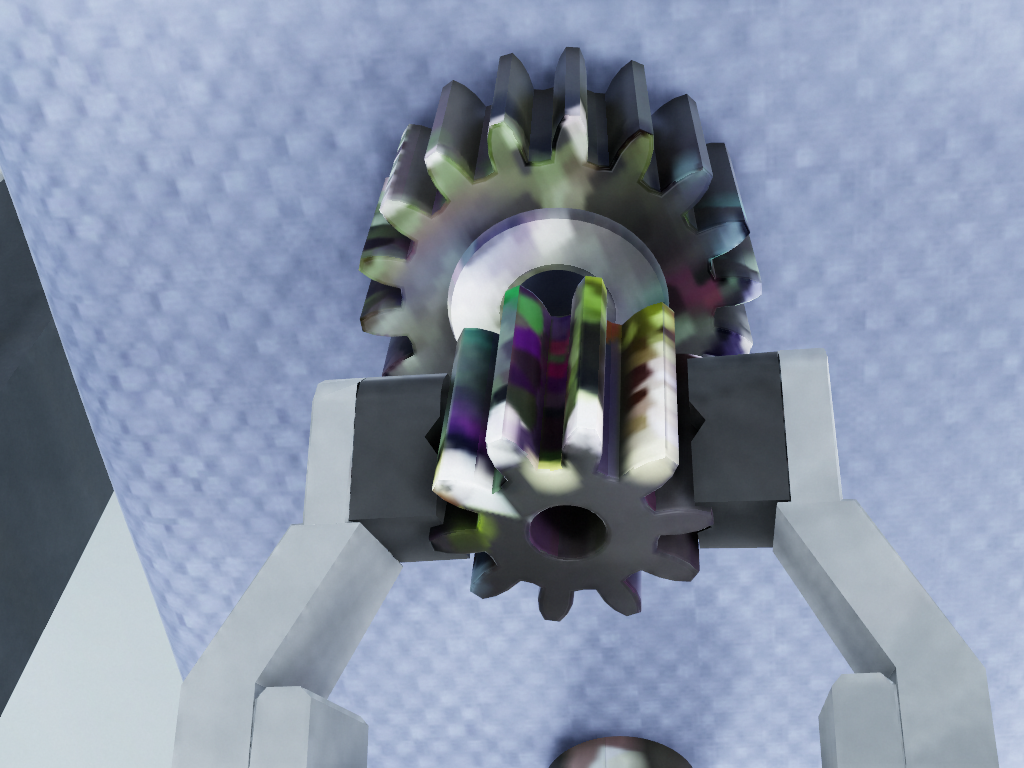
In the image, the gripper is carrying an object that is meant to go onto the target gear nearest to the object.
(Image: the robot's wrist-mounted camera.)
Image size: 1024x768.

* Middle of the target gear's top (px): (557, 316)
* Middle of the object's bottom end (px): (577, 376)
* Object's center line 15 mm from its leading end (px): (571, 465)
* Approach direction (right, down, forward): [0.04, -0.55, 0.83]
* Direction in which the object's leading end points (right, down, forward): [0.08, -0.66, 0.75]
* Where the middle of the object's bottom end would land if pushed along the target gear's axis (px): (577, 338)

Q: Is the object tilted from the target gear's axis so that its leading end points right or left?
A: Right

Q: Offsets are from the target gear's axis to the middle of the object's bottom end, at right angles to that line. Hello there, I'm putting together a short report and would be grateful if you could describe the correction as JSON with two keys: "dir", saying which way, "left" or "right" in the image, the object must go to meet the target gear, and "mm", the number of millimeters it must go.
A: {"dir": "left", "mm": 2.4}

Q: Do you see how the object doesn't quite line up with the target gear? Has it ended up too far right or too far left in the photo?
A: It's ended up too far right.

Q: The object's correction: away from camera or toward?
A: Toward the camera.

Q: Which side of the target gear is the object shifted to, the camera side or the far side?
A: The far side, 3.2 mm.

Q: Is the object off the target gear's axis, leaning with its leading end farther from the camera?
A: No
